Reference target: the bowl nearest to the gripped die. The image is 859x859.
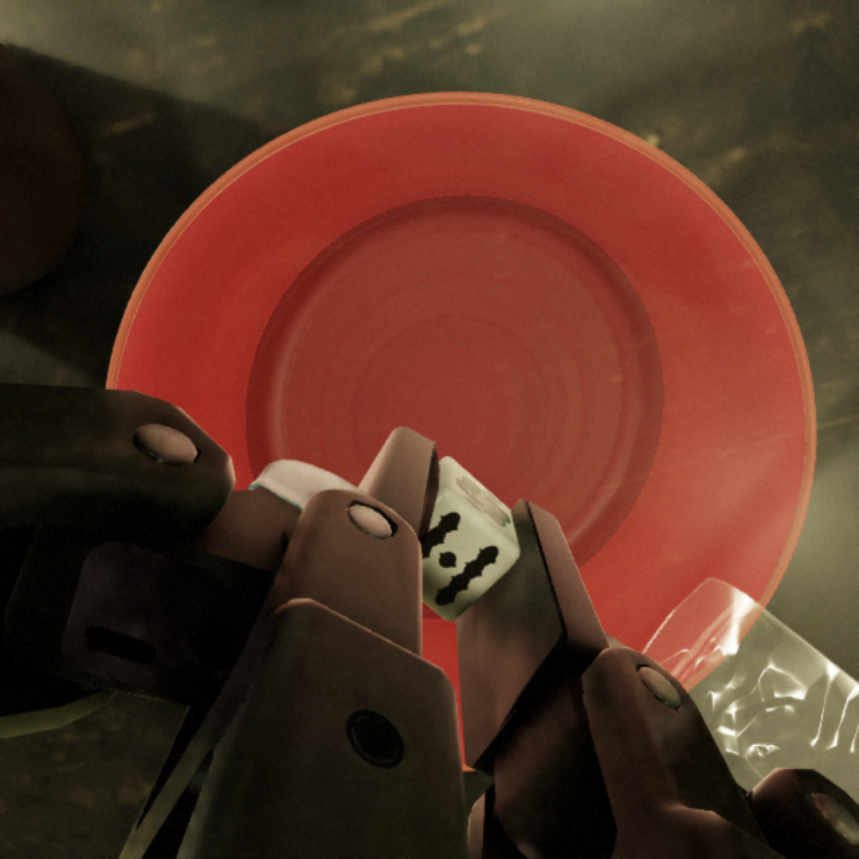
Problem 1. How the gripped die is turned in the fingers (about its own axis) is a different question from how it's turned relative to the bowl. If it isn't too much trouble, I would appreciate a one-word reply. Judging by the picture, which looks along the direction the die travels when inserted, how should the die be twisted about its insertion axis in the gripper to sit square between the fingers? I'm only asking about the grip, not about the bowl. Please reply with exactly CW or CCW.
CCW

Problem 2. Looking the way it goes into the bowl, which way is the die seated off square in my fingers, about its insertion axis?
Clockwise

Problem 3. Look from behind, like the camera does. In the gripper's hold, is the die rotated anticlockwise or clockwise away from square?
It's rotated clockwise by 11 degrees.

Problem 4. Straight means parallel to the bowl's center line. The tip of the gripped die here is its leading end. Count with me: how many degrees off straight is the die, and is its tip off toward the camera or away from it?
2 degrees, toward the camera.

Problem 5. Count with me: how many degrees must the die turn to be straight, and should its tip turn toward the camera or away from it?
2 degrees, away from the camera.

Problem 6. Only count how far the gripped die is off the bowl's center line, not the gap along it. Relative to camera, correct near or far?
Near

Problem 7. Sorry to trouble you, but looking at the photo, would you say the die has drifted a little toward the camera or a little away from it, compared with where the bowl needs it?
away

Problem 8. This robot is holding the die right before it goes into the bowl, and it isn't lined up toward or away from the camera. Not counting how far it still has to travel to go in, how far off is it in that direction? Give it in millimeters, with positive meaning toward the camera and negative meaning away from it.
-6.3 mm
